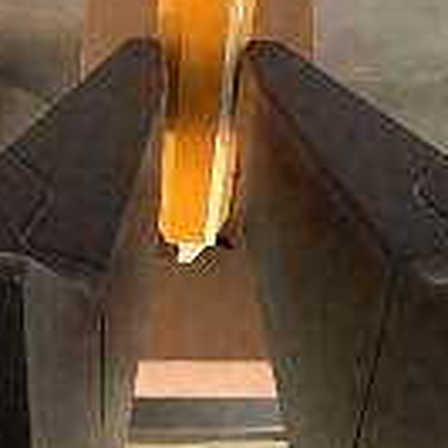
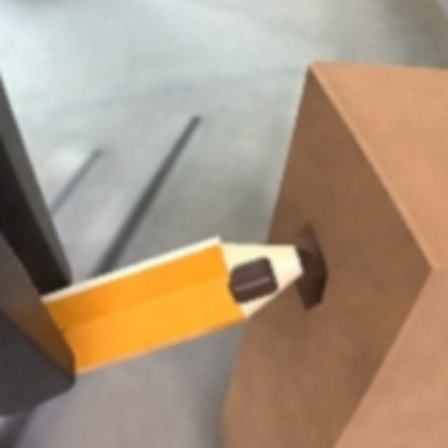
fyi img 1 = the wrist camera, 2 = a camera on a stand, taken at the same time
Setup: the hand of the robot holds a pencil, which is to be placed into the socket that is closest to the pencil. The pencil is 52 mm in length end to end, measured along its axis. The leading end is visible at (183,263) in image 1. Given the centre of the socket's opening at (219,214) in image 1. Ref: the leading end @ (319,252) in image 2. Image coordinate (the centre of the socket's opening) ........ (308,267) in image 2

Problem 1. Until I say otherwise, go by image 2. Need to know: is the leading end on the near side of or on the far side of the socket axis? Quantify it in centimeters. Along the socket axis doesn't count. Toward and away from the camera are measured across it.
near side, 0.90 cm

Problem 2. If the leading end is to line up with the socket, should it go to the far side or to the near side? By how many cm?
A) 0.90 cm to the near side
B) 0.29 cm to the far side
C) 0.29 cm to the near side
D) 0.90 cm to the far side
D

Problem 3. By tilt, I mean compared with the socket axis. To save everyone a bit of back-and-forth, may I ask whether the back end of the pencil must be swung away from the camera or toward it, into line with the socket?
Toward

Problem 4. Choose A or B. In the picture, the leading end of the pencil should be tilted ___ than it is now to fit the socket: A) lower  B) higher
A

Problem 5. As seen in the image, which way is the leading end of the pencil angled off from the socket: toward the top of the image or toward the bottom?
top
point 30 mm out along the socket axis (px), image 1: (238,137)
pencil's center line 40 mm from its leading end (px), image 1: (203,37)
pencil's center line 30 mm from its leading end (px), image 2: (70,335)
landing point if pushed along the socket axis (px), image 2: (336,251)
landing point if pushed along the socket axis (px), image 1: (183,267)

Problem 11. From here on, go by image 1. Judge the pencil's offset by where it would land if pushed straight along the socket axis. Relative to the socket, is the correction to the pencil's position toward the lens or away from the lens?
Away from the lens

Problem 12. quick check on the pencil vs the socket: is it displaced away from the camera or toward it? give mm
toward the camera, 8.5 mm
